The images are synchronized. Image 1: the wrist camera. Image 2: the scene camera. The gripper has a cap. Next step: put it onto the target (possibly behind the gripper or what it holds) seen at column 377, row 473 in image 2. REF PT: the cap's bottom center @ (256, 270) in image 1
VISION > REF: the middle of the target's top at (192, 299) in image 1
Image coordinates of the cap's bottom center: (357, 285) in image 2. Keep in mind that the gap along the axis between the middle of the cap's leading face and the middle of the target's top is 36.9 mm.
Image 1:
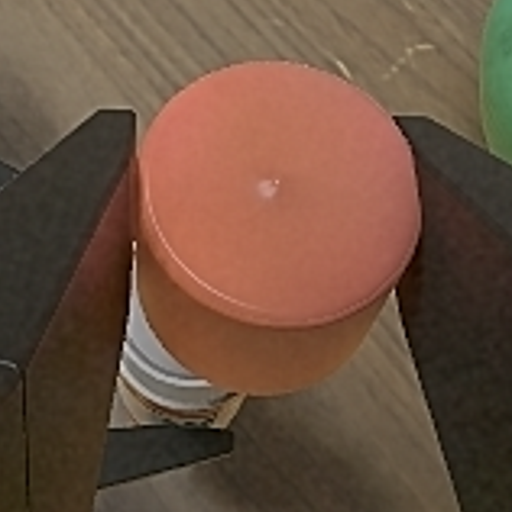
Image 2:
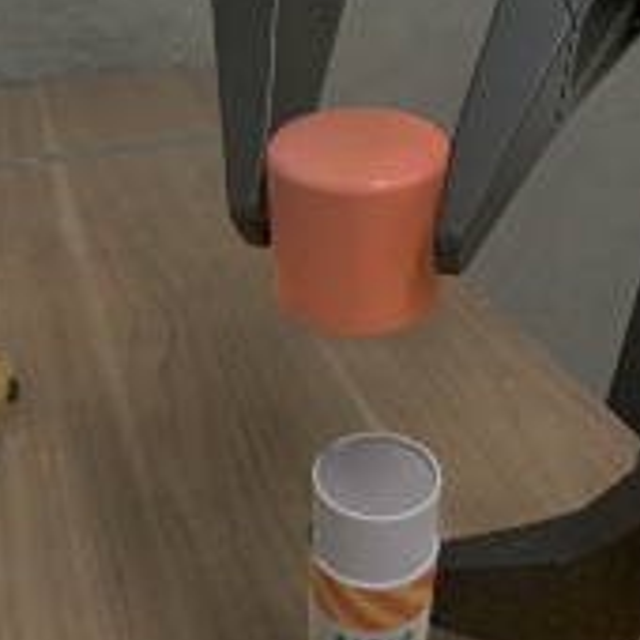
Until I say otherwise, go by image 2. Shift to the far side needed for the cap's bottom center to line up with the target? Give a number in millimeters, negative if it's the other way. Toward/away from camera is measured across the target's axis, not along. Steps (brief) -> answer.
Image 2: bottom at (357, 285), target at (377, 473)
Image 1: bottom at (256, 270), target at (192, 299)
Let g be the gap along the axis, d the offset away from image 2's camera, and s the offset to the right in image 2
s ≈ -4.8 mm
In image 2 it looks 30.9 mm out along the axis: 0.74 g + 0.68 d + 0.01 s = 30.9
In image 1 it looks 4.4 mm out along the axis: 0.21 g - 0.91 d - 0.37 s = 4.4
Solving: g = 36.7 mm, d = 5.6 mm
Answer: -5.6
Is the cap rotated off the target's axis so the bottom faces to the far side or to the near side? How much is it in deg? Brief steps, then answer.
Bottom at (357, 285)
20 mm back along its center line: (357, 173)
If it were straight, that would be at (361, 167)
The difference has a component of 4.8 px to the near side
At about 2.47 px/mm, that's 4.8 / 2.47 = 1.9 mm
Its back end leans asin(1.9 / 20) = 5° that way, so its bottom points to the far side
Answer: 5° to the far side
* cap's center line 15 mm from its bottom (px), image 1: (269, 220)
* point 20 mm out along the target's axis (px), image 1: (197, 266)
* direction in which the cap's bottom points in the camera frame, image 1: [-0.01, 0.54, 0.84]
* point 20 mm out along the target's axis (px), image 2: (381, 388)
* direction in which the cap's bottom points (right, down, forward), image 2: [0.02, 0.72, 0.69]
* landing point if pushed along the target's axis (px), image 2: (352, 452)
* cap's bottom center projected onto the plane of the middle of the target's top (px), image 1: (233, 330)
